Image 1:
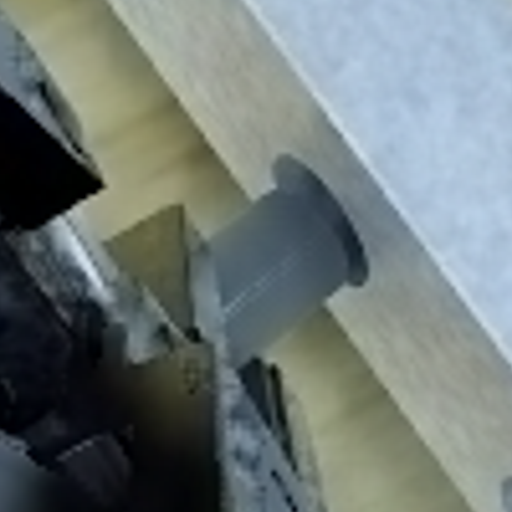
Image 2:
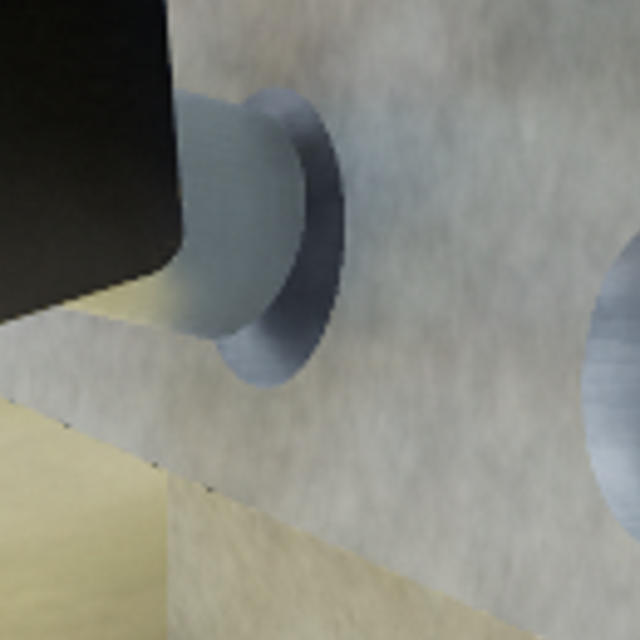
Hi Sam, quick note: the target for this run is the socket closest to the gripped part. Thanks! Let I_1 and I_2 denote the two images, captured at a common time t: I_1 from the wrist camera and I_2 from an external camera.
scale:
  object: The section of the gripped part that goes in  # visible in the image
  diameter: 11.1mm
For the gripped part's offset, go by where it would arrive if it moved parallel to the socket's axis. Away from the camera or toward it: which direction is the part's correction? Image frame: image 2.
Away from the camera.
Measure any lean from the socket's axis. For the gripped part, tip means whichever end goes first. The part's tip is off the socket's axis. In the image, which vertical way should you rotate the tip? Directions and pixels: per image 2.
Up
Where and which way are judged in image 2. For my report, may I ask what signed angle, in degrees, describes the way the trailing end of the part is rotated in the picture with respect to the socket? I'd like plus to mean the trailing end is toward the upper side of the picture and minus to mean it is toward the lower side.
+8°
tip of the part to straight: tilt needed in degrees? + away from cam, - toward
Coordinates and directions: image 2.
-8°
